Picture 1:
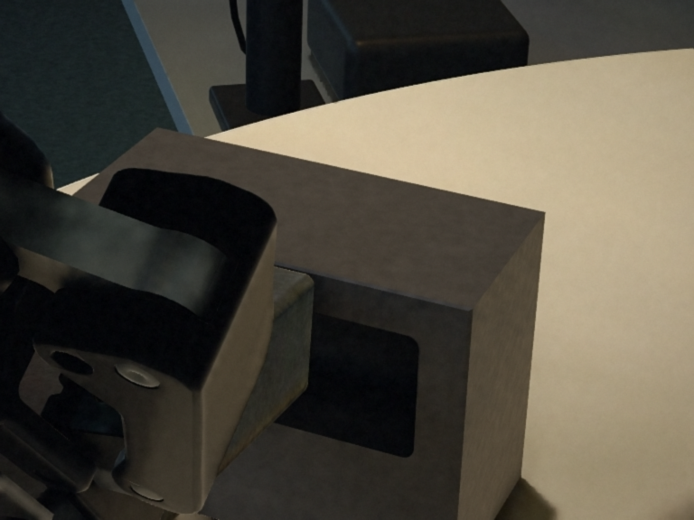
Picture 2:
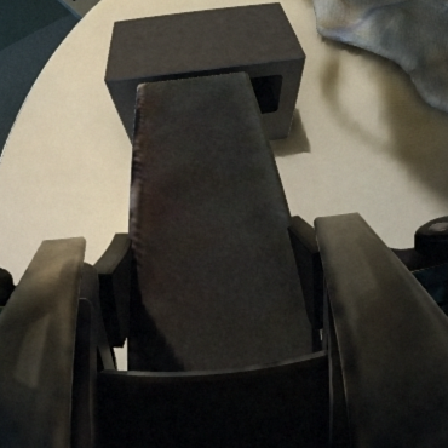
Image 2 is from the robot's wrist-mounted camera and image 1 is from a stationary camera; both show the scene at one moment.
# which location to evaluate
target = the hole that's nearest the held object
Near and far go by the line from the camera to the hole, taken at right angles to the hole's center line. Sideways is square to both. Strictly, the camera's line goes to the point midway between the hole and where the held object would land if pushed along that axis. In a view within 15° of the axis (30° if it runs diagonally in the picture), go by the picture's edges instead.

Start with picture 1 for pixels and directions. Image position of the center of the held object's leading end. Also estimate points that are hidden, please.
[207, 305]
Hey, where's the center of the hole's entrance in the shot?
[301, 370]
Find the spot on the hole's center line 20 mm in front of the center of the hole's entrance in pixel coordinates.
[262, 415]
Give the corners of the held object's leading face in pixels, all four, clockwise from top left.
[106, 223], [318, 272], [309, 389], [103, 337]
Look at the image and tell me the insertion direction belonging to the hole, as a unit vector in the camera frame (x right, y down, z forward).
[0.39, -0.43, 0.81]
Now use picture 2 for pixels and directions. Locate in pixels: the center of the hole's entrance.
[231, 100]
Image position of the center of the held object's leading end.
[195, 97]
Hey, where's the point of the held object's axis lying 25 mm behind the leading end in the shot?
[199, 138]
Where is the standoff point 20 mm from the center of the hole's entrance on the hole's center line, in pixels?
[237, 131]
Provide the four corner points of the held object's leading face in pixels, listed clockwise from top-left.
[137, 82], [247, 68], [246, 110], [148, 122]
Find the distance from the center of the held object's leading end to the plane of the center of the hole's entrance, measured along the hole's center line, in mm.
8.7
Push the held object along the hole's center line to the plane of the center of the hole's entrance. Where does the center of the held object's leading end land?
[193, 83]
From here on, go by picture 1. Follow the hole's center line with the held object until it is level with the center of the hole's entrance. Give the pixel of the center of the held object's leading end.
[225, 287]
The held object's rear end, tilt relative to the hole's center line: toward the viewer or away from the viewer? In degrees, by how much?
5° toward
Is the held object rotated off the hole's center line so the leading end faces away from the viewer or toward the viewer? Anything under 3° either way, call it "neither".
Away
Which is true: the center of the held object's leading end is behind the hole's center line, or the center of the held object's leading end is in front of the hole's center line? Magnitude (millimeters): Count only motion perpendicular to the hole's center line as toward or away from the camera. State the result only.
2.6 mm in front
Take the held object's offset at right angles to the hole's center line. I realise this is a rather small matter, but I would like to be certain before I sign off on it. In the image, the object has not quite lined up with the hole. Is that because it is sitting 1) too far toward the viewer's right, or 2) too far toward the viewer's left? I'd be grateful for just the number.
2
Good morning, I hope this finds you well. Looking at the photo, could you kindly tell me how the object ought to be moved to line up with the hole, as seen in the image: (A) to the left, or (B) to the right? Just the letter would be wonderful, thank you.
B
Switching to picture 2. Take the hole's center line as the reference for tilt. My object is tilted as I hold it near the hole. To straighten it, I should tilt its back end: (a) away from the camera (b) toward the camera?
a
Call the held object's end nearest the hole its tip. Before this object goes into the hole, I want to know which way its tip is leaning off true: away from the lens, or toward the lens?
Away from the lens
